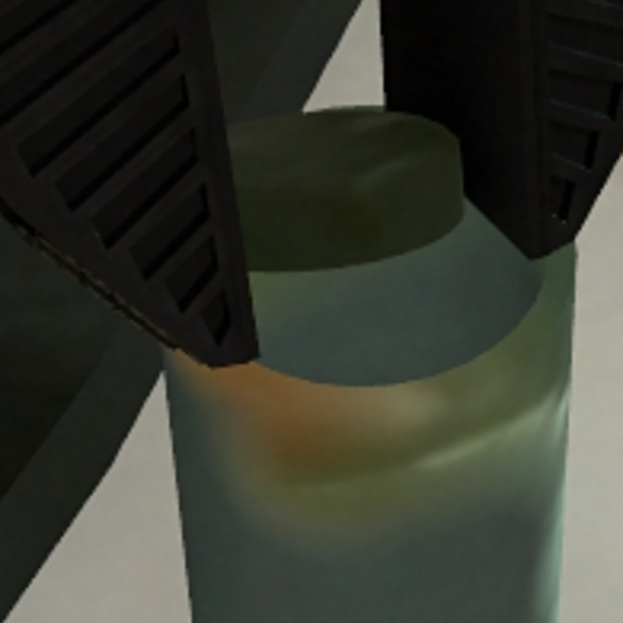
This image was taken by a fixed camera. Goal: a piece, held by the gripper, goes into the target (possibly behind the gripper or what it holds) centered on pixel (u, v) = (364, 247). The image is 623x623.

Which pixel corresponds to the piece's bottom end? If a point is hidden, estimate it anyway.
[315, 225]
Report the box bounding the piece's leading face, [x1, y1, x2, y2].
[165, 182, 464, 274]
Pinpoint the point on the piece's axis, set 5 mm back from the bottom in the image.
[309, 170]
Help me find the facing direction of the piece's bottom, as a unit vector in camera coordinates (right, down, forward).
[0.09, 0.96, 0.27]
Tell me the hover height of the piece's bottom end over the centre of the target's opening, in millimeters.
7.2 mm
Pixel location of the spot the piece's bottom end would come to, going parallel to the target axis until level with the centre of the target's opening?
[318, 282]
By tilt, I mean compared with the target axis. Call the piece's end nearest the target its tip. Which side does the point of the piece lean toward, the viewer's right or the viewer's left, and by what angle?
The viewer's right, 3°
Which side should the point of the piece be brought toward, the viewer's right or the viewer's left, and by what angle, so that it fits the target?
The viewer's left, 3°
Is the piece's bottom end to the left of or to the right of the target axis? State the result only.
left
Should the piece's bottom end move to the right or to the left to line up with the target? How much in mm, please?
right, 4.2 mm
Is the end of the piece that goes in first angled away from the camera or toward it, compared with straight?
toward
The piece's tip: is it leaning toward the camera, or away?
toward
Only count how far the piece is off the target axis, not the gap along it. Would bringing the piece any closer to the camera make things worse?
Yes
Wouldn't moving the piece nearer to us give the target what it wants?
No
